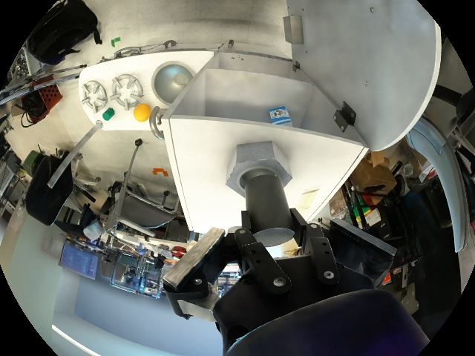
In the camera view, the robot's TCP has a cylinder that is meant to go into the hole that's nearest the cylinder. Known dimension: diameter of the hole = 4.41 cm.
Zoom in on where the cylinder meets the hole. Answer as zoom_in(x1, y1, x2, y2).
zoom_in(200, 150, 310, 260)
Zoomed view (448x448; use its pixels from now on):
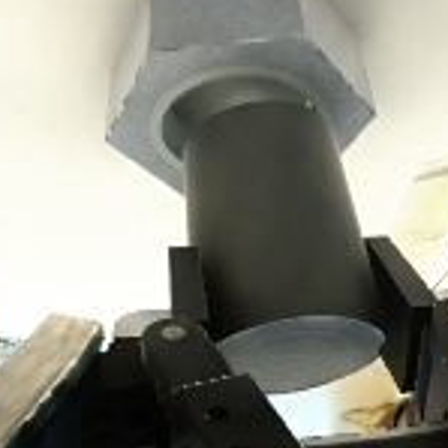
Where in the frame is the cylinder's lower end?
[259, 151]
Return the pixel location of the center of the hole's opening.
[239, 130]
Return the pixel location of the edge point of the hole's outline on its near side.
[234, 75]
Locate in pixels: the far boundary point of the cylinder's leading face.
[261, 197]
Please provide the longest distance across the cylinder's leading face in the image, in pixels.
153
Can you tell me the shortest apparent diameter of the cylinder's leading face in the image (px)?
98
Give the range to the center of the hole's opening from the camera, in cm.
19.8 cm
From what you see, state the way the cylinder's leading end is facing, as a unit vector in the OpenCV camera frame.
[-0.04, -0.72, 0.69]
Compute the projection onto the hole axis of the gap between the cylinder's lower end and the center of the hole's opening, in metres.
0.007
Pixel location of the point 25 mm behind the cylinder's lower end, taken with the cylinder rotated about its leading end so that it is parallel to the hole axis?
[264, 229]
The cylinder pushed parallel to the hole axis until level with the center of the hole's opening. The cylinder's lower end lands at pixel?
[257, 132]
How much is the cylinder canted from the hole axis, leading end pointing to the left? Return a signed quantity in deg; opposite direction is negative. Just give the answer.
+4
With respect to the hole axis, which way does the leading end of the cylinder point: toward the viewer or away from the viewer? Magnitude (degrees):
2 deg away
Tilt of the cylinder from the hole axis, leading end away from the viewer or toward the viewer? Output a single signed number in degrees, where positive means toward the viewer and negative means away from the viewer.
-2
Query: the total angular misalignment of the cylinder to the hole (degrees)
5
